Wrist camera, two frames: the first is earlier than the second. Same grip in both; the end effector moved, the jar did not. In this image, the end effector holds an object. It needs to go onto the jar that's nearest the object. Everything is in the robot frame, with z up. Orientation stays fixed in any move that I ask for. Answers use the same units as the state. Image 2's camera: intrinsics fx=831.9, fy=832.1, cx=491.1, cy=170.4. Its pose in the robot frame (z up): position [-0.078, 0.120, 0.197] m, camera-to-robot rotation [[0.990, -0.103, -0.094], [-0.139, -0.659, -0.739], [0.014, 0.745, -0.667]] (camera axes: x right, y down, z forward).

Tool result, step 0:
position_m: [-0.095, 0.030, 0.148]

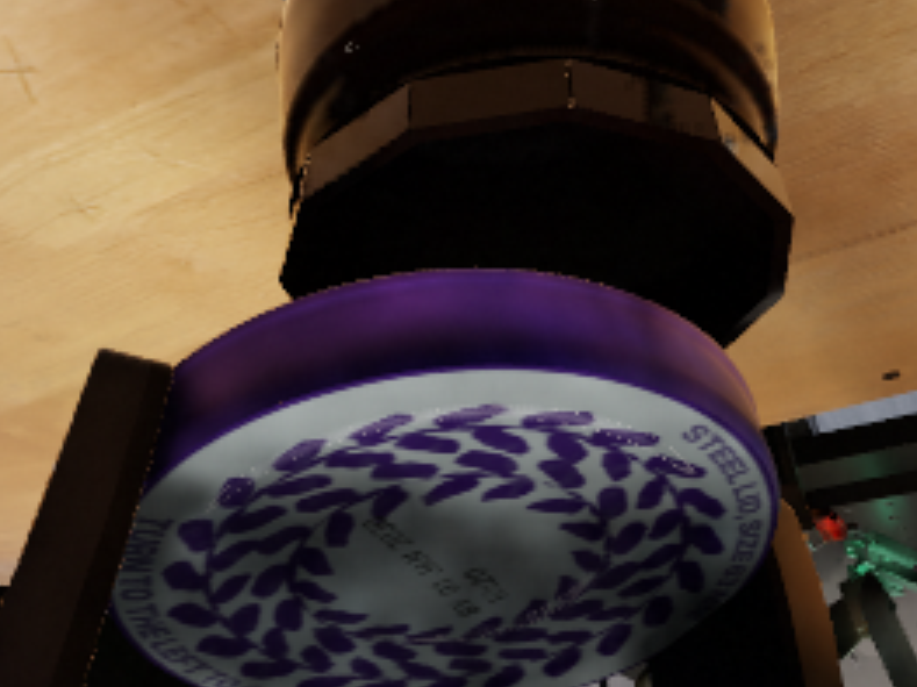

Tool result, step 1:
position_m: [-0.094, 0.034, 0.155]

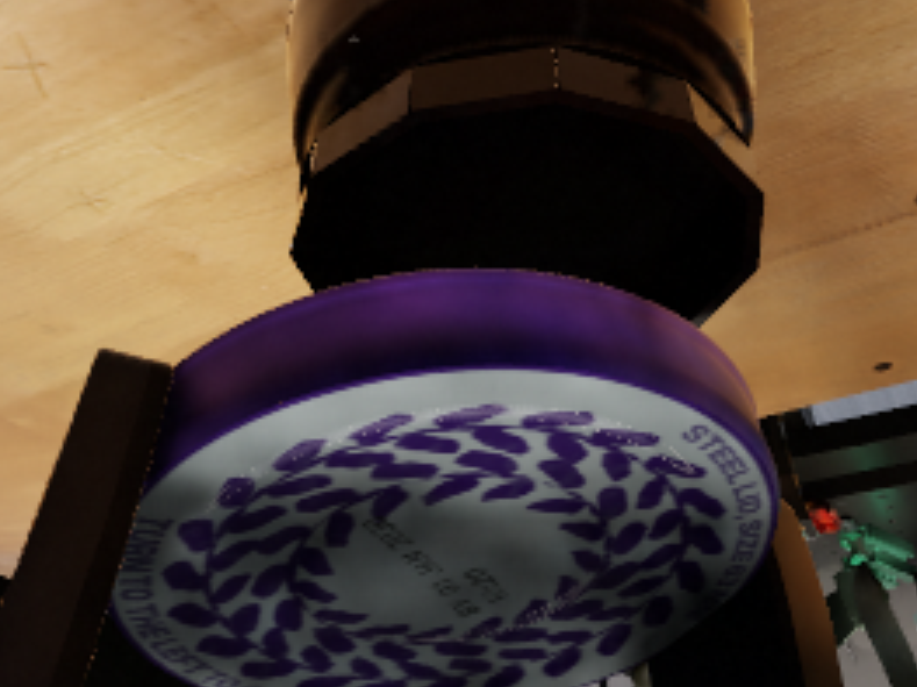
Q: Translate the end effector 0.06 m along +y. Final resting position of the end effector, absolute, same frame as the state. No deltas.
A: [-0.094, 0.094, 0.155]

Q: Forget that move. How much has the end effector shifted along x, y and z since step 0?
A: [0.001, 0.004, 0.007]
